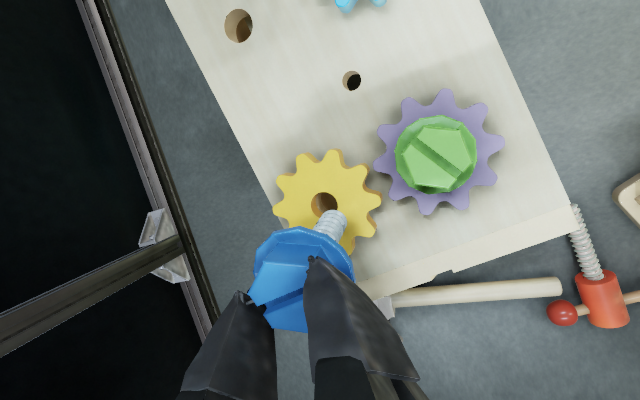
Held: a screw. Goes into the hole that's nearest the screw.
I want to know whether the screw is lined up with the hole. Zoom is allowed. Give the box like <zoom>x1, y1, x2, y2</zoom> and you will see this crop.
<zoom>280, 160, 390, 270</zoom>
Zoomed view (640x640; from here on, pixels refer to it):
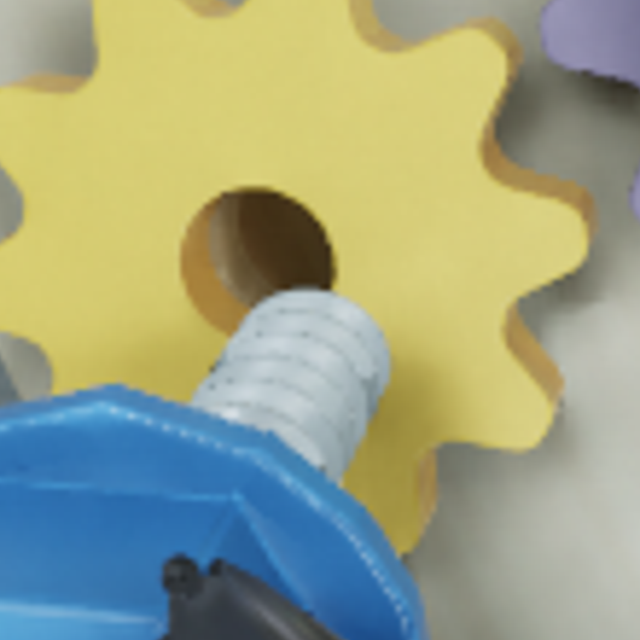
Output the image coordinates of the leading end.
(325,353)
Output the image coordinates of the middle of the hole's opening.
(256,266)
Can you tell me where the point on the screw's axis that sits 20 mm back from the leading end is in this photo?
(257,472)
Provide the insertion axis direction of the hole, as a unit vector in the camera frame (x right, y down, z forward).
[0.26, -0.21, 0.94]
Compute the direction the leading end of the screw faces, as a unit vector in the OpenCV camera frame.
[0.26, -0.34, 0.90]
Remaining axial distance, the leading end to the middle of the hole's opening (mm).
15 mm
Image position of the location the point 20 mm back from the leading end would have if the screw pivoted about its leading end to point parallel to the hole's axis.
(258,433)
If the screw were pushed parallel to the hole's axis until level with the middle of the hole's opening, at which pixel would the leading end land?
(364,305)
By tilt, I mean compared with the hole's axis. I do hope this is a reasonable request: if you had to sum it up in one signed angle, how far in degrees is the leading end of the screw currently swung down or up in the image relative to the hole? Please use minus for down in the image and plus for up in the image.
+8°
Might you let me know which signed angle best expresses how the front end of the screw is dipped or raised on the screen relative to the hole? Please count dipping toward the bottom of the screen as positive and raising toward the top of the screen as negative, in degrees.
-8°
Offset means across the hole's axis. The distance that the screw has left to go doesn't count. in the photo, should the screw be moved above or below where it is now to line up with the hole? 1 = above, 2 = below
1
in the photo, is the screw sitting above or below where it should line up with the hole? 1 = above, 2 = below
2
